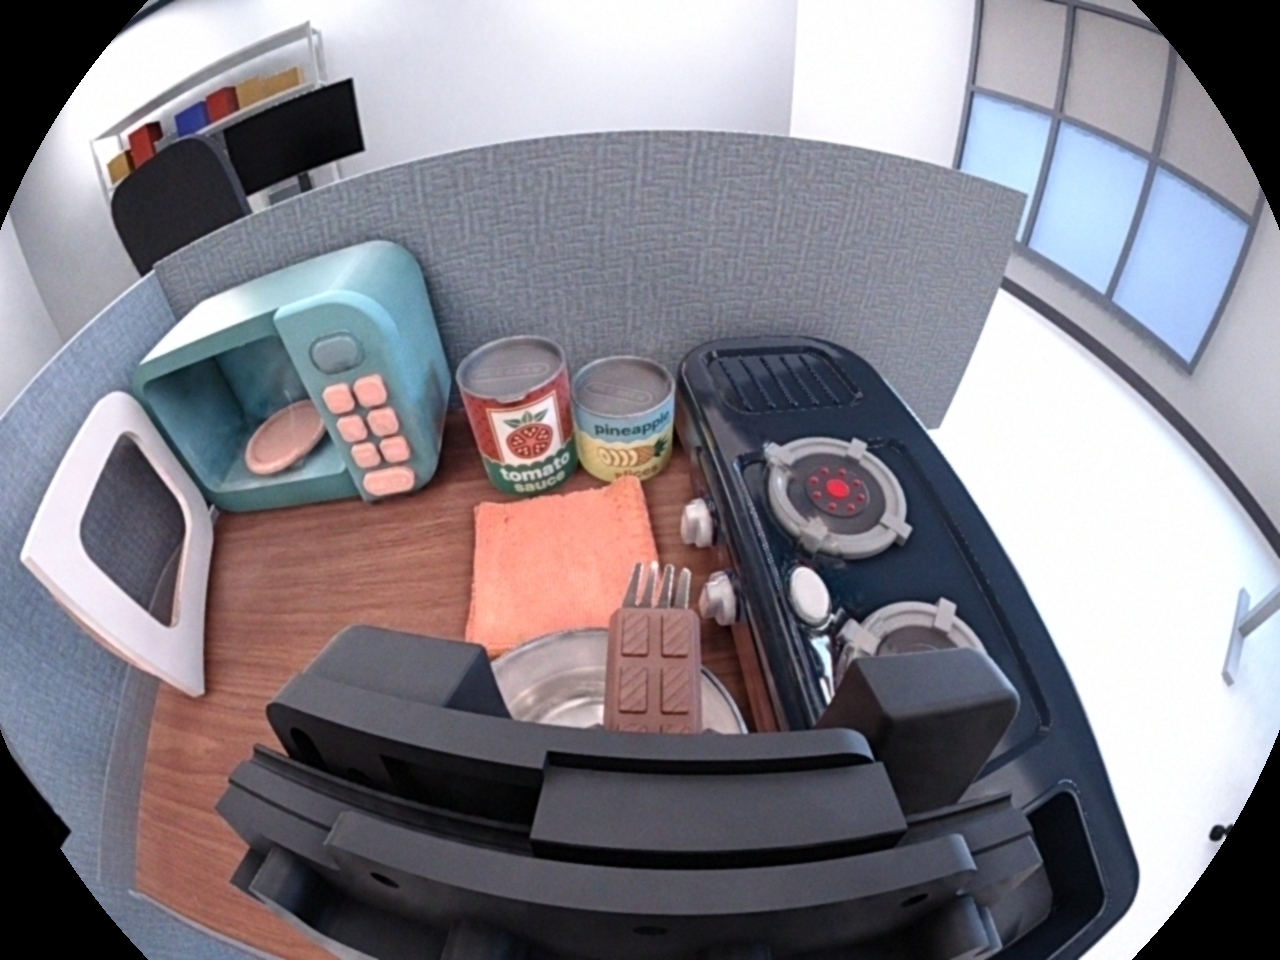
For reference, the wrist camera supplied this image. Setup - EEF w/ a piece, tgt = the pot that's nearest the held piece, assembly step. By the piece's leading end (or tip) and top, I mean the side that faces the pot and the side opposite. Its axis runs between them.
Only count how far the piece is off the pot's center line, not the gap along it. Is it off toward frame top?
Yes
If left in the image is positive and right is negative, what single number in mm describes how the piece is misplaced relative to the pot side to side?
-22.7 mm
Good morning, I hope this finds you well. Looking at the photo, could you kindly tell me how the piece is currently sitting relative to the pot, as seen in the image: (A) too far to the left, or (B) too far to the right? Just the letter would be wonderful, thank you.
B
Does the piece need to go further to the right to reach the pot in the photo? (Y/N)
N
